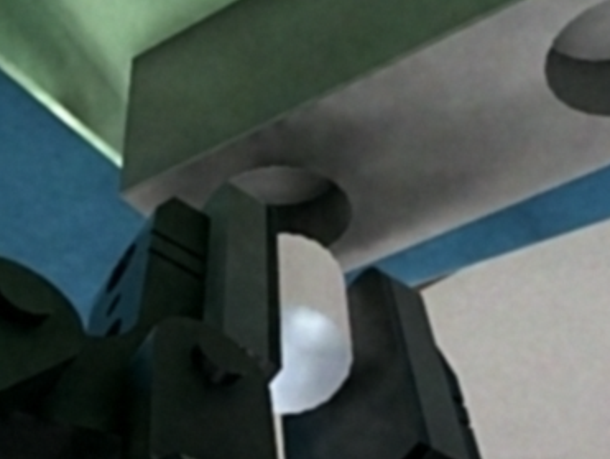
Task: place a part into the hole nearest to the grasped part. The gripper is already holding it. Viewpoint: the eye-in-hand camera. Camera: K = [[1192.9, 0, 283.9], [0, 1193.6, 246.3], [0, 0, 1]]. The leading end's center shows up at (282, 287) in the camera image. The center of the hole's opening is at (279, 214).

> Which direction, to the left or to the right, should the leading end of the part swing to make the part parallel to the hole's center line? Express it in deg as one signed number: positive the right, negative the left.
0
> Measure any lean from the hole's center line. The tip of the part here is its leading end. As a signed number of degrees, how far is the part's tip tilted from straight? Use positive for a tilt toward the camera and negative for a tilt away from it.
-23°
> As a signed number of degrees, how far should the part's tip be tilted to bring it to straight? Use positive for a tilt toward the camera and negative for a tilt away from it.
+23°
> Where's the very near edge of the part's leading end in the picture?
(281, 232)
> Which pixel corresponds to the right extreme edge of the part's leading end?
(344, 286)
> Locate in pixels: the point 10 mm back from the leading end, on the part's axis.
(282, 330)
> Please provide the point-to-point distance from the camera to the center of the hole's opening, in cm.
15.9 cm
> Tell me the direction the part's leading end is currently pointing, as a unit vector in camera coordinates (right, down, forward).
[-0.01, -0.49, 0.87]
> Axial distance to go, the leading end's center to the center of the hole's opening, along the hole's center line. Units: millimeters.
12.3 mm
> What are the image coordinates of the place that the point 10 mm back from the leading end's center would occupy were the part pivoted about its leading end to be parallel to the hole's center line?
(282, 354)
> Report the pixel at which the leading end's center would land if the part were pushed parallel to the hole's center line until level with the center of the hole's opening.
(281, 212)
